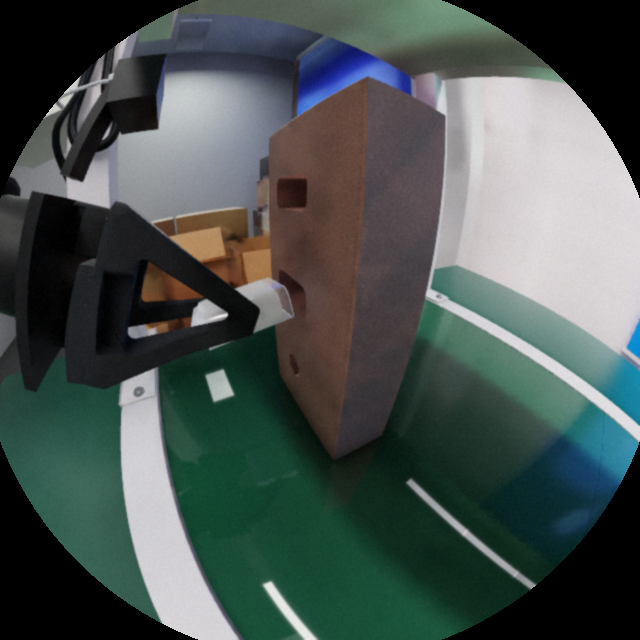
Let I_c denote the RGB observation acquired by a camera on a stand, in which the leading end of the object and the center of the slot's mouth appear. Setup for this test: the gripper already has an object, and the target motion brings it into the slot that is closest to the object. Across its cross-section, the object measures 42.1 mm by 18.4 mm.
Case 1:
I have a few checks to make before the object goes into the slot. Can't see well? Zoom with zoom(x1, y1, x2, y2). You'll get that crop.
zoom(160, 220, 340, 400)
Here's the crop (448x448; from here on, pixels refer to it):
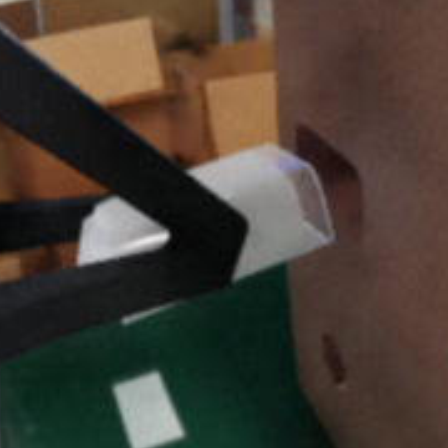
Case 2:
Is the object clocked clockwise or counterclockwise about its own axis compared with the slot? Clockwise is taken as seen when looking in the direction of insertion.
Counterclockwise
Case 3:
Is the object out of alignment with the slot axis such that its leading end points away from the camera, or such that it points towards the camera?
Towards
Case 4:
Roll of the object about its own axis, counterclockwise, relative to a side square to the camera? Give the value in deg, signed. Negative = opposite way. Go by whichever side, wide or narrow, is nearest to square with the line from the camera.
-17
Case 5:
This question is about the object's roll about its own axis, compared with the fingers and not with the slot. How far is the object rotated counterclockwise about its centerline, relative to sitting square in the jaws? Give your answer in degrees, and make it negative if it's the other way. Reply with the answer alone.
7
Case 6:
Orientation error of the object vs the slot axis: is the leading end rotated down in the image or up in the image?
Up
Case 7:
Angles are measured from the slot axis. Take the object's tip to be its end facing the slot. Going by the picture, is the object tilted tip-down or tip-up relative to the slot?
tip-up
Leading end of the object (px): (320, 179)
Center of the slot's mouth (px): (325, 178)
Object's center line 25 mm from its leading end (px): (221, 215)
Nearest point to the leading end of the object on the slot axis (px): (319, 179)
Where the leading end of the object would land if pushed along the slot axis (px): (326, 178)
